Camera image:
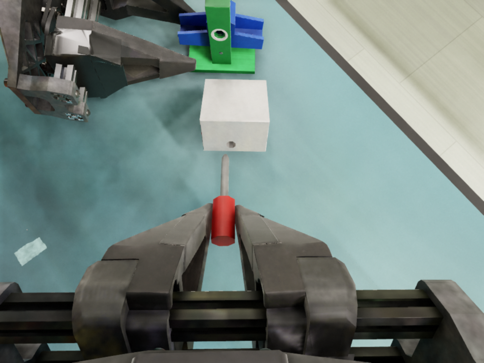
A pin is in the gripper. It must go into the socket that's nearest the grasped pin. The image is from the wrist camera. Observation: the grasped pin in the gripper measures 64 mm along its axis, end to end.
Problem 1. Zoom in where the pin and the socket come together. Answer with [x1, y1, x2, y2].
[180, 100, 280, 200]
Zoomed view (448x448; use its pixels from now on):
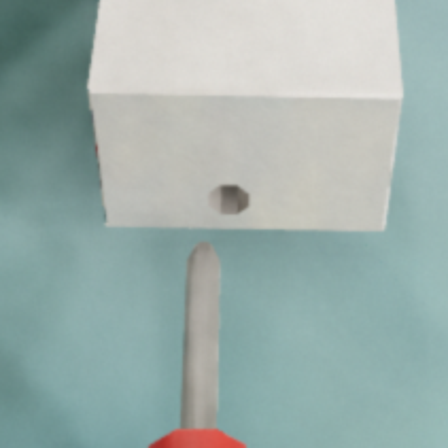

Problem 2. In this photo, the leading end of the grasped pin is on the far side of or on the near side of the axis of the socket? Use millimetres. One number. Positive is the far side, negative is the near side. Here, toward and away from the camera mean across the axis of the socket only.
2.9

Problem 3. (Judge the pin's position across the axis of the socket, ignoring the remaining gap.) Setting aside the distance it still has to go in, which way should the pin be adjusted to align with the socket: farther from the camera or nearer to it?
Nearer
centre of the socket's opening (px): (228, 199)
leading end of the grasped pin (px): (203, 245)
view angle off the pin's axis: 47.5°

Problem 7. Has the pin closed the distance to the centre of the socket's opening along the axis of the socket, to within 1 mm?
no
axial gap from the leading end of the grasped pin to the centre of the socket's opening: 7.2 mm
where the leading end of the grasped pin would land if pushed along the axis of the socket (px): (205, 211)
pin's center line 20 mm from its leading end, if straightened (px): (198, 349)
